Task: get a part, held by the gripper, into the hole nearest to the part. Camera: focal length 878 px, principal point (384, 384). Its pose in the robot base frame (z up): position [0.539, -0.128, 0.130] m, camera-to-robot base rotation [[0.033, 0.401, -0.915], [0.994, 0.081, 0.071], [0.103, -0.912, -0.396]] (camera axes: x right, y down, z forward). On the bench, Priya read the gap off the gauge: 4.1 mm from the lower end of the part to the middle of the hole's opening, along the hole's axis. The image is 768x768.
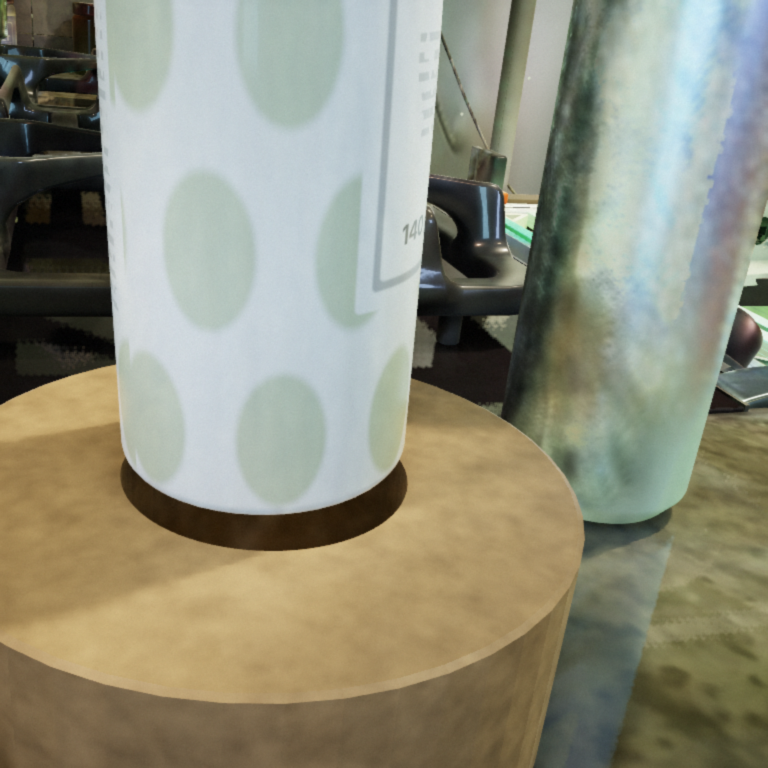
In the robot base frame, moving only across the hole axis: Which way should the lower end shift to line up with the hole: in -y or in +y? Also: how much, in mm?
0.7 mm +y

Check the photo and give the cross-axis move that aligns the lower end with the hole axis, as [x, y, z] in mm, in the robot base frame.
[3.1, 0.7, 0.0]

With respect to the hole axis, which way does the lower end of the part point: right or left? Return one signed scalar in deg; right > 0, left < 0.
2.1

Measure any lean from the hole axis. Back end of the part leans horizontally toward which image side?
Left

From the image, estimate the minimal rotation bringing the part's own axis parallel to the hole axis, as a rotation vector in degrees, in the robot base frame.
[-2, -3, 0]

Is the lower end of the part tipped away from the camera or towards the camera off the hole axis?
away

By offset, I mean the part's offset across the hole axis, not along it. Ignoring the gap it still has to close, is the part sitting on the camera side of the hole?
No

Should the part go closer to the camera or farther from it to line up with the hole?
Closer

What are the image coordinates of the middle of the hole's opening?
(267, 469)

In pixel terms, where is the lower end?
(266, 442)

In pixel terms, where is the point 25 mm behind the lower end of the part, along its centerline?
(267, 321)

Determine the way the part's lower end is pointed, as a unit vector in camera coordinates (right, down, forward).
[-0.07, 0.90, 0.44]

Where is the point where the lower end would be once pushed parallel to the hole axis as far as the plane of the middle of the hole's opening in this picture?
(265, 461)

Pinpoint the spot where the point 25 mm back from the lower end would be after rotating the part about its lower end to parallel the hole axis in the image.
(273, 319)
